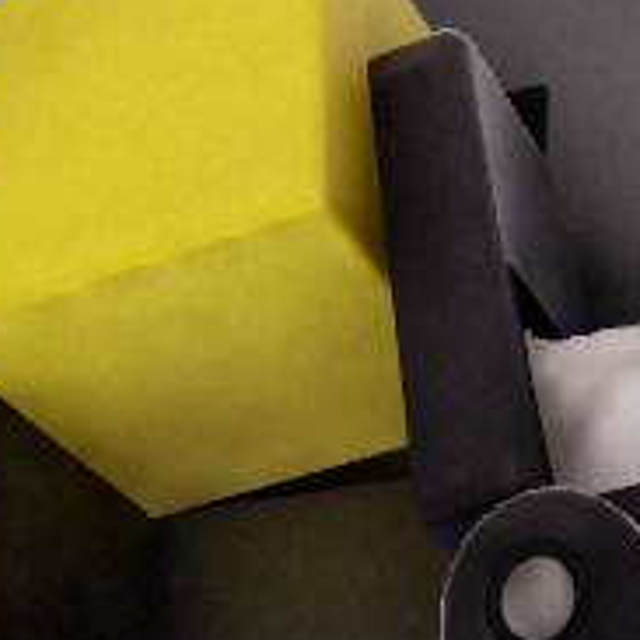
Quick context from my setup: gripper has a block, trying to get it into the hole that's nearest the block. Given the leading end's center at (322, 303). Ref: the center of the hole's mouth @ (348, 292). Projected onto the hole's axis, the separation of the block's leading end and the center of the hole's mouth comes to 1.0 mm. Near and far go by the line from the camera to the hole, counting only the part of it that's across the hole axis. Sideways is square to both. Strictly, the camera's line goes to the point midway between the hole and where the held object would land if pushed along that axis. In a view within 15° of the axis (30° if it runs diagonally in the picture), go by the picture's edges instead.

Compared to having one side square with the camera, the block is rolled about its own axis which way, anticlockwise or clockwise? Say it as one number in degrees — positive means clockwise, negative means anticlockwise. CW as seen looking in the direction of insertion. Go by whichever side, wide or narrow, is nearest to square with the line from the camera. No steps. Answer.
34

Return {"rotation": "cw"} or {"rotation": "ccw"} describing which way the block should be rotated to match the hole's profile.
{"rotation": "cw"}

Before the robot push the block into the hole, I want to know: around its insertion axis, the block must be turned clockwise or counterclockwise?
Clockwise

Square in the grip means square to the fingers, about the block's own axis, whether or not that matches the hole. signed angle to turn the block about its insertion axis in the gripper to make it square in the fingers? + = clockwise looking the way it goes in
-5°

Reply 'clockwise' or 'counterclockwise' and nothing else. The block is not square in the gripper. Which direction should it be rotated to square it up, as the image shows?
counterclockwise

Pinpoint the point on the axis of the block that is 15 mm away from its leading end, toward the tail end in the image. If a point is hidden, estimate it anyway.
(232, 201)

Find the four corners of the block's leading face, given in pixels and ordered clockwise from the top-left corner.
(170, 200), (481, 102), (508, 429), (148, 522)

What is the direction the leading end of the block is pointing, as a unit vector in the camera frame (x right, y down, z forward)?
[0.42, 0.62, 0.66]

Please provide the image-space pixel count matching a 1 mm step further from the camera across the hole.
9.6

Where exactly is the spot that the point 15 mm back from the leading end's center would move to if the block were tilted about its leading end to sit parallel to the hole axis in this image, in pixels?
(236, 202)

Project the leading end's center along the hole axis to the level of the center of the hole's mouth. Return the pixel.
(327, 308)
